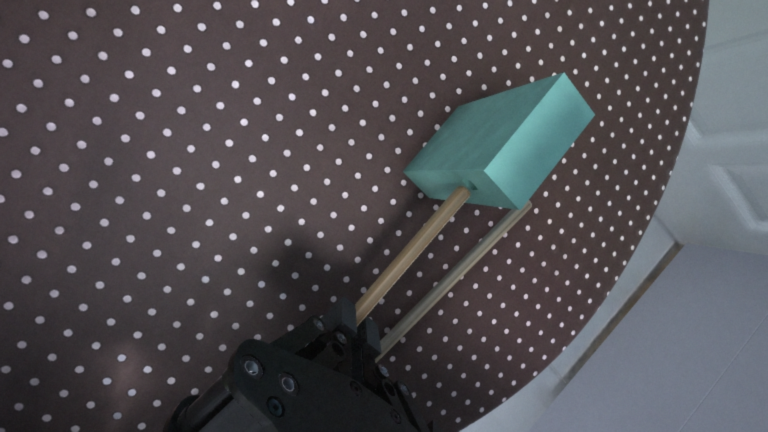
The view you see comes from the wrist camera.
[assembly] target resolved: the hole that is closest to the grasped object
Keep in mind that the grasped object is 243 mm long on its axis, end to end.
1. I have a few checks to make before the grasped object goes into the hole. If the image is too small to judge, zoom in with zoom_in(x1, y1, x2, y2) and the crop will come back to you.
zoom_in(410, 150, 510, 250)
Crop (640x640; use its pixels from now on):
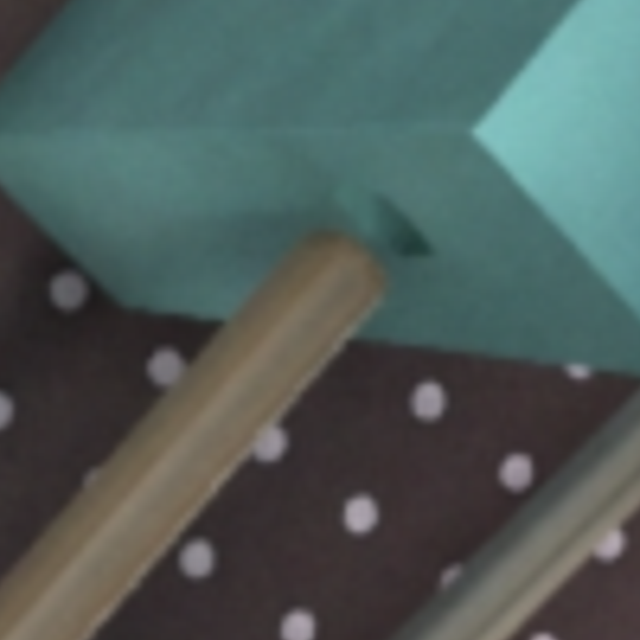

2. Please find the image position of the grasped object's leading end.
(357, 248)

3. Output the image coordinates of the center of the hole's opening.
(381, 220)

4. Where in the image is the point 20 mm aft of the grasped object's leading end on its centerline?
(159, 477)

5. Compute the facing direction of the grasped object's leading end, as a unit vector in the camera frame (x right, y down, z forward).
[0.66, -0.75, 0.07]

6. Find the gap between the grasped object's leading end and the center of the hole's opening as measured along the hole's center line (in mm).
1.9

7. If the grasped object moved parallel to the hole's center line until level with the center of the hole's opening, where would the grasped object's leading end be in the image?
(375, 227)
